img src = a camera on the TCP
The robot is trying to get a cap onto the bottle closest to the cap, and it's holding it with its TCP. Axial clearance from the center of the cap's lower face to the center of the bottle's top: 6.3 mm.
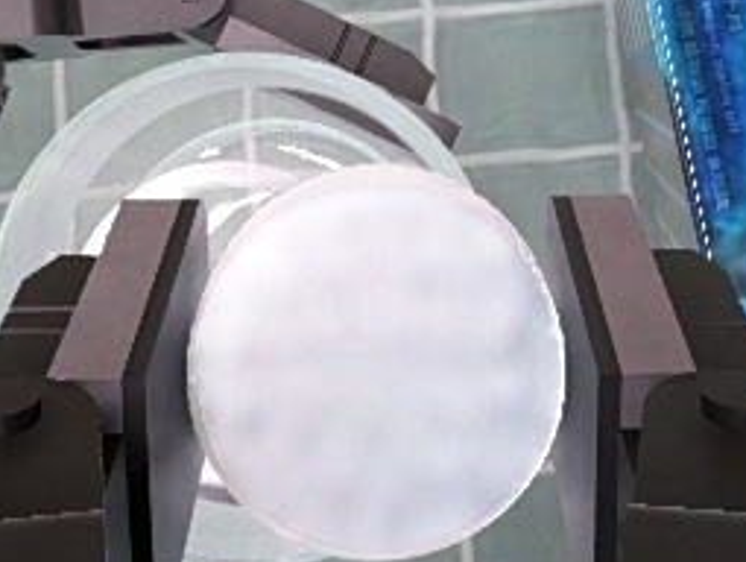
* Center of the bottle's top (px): (216, 327)
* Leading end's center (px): (376, 339)
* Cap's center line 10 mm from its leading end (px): (376, 366)
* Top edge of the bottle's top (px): (218, 179)
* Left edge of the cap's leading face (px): (197, 339)
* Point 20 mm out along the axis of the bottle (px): (197, 339)
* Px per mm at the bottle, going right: 11.3
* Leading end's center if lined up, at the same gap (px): (210, 331)
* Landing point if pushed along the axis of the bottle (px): (375, 335)
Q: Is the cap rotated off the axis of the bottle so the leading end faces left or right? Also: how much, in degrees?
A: 1 degree right
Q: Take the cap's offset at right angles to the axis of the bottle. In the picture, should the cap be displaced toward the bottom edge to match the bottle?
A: No
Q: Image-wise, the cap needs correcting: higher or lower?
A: Higher
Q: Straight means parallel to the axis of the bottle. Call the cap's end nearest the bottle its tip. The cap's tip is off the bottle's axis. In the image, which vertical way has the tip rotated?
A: Up
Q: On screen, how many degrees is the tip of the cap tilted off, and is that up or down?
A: 10°, up
